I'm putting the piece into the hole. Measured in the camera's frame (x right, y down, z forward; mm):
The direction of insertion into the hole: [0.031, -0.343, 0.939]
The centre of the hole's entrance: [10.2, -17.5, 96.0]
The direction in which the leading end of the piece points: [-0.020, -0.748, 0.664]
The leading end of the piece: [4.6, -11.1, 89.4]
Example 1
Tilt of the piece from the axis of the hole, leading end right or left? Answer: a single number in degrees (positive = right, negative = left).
-3
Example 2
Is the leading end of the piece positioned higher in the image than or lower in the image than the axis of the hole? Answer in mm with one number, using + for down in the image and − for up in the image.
3.7
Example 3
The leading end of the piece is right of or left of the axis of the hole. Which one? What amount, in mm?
left, 5.3 mm
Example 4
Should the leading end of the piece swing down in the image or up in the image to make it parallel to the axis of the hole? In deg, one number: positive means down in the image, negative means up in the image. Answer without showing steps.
28
